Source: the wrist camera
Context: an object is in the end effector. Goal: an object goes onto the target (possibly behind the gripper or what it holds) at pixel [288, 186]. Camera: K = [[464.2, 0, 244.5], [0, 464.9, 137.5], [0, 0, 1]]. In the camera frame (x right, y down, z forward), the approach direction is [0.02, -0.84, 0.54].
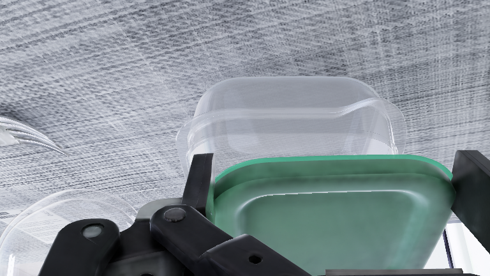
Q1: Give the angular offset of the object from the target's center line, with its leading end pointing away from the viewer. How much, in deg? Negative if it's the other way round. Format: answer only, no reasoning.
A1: 12
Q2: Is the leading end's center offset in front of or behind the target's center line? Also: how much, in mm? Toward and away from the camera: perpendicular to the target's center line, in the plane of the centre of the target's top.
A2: 0.3 mm in front
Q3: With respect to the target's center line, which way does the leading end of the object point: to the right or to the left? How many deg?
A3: 3° left
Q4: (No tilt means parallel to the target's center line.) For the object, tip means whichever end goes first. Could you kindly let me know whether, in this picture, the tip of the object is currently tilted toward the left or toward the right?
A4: The tip is tilted toward the left.
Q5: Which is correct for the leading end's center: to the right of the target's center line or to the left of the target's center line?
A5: right
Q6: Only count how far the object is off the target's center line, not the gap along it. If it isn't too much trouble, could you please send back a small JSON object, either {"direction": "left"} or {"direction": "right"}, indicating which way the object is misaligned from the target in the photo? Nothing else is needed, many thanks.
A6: {"direction": "right"}
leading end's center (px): [322, 231]
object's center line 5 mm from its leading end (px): [324, 242]
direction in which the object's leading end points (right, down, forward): [-0.01, -0.71, 0.70]
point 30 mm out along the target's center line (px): [290, 256]
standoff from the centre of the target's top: 20.3 mm
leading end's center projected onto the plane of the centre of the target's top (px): [319, 185]
